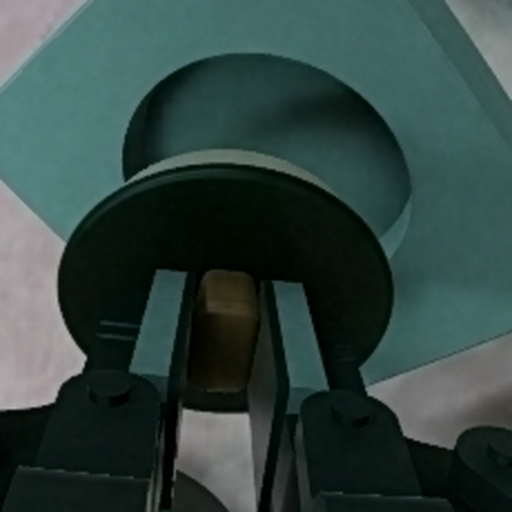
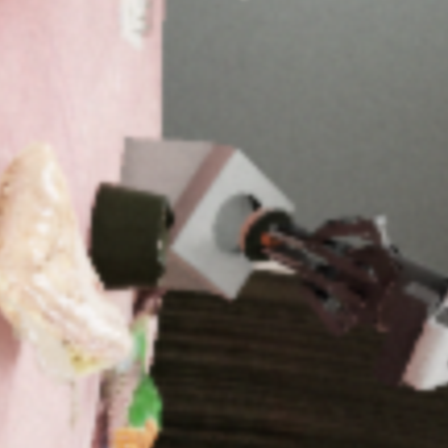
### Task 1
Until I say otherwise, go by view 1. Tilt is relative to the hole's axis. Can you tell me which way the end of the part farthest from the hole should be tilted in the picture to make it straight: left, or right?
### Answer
Left
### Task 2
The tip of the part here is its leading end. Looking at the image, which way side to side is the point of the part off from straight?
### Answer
Left
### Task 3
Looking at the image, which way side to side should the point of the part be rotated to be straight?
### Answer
Right
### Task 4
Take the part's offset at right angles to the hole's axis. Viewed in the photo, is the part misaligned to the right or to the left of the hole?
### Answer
Left
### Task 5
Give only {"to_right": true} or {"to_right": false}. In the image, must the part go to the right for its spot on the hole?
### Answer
{"to_right": true}
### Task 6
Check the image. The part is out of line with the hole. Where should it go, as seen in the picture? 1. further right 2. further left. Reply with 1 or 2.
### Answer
1
